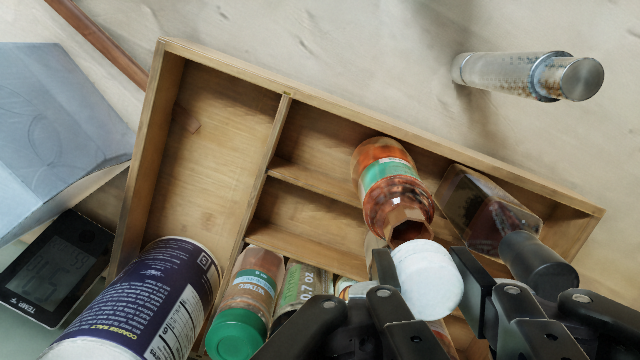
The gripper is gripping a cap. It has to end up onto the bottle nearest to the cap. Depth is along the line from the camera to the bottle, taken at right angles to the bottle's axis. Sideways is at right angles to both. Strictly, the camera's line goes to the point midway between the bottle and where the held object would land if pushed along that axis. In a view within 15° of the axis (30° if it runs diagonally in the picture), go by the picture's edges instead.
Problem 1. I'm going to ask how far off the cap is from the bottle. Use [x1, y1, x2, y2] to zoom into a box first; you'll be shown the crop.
[330, 190, 480, 340]
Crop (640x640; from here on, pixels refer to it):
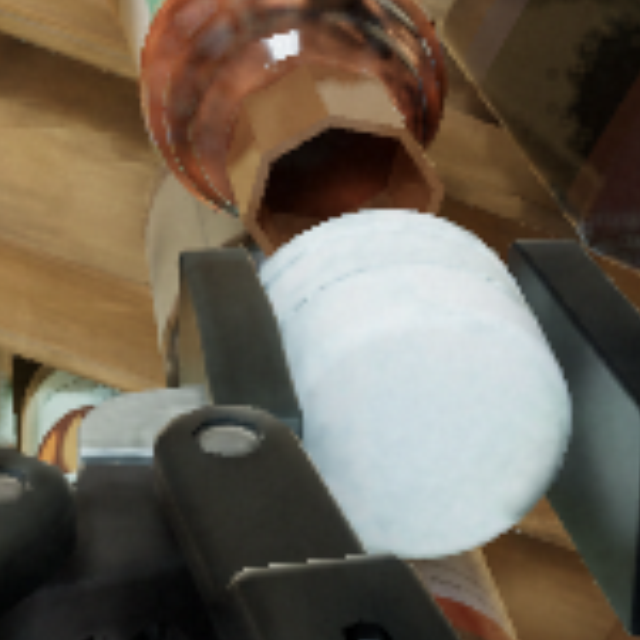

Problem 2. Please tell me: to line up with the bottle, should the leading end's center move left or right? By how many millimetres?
Right, 2 mm

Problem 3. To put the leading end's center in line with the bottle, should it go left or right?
Right
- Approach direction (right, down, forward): [0.03, -0.32, 0.95]

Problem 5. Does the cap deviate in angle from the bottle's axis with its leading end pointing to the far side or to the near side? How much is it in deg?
Far side, 0.8°
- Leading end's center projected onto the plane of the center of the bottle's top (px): (328, 212)
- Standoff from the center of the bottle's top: 27 mm
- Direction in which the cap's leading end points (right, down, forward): [0.03, -0.30, 0.95]
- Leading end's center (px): (378, 333)
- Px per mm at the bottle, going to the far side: 7.4
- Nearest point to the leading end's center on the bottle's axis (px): (395, 325)
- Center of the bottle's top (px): (343, 205)
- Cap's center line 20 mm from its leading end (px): (425, 446)
